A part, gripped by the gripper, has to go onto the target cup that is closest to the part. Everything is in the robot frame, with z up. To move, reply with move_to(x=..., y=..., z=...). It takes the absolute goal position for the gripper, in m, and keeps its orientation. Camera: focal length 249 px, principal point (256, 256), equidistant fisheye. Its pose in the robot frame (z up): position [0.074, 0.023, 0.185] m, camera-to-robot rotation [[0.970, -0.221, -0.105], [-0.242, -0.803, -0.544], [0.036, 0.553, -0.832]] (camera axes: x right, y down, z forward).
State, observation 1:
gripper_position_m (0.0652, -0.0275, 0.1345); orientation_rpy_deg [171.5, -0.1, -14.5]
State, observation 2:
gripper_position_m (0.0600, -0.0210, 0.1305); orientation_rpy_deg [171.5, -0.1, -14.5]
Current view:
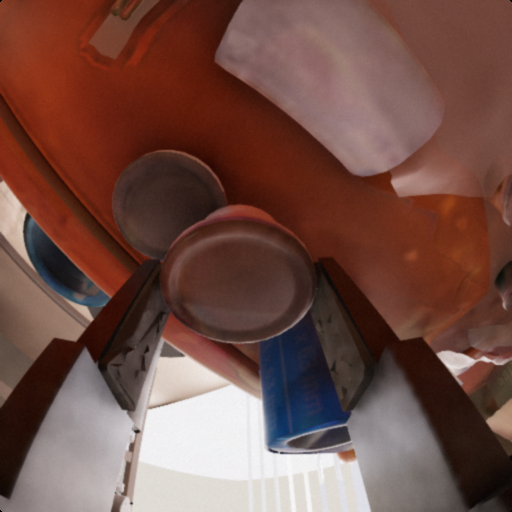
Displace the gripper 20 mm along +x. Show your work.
Now at (0.0600, -0.0210, 0.1305)
Move by (0.0200, 0.0000, 0.0000)
x: 0.0600 + 0.0200 = 0.0800
y: -0.0210 + 0.0000 = -0.0210
z: 0.1305 + 0.0000 = 0.1305
Answer: move_to(x=0.0800, y=-0.0210, z=0.1305)

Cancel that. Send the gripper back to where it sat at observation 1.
move_to(x=0.0652, y=-0.0275, z=0.1345)

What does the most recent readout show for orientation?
[171.5, -0.1, -14.5]
